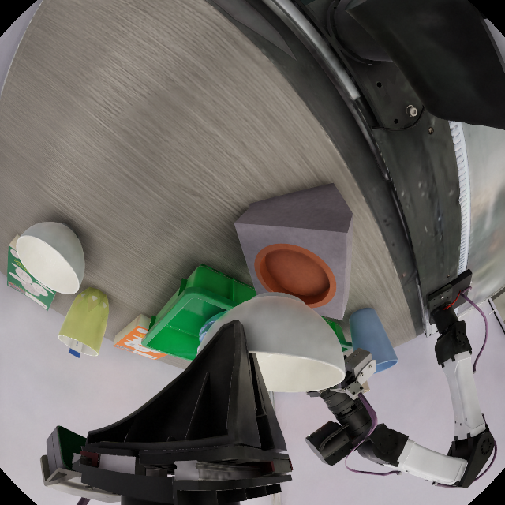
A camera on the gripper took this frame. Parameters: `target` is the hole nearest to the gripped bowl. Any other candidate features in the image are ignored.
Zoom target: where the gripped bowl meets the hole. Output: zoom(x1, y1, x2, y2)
zoom(200, 210, 410, 420)
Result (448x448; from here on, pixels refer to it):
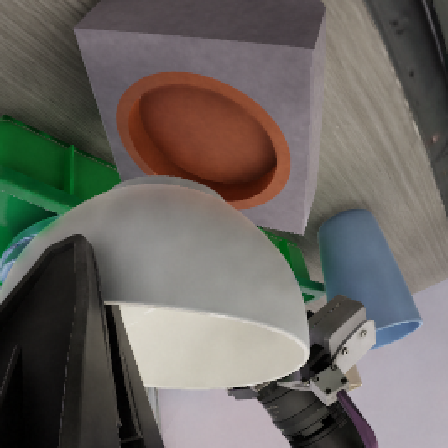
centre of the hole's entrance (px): [199, 148]
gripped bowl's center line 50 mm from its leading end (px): [151, 318]
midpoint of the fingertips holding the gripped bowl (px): [54, 263]
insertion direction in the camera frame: [0.47, -0.61, 0.64]
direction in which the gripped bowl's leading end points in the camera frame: [0.17, -0.70, 0.70]
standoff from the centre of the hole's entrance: 40.5 mm
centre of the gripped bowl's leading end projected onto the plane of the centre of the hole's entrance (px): [199, 148]

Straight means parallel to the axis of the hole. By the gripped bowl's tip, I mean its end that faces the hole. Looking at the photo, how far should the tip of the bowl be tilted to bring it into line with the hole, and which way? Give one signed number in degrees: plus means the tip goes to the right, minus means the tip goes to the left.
18°
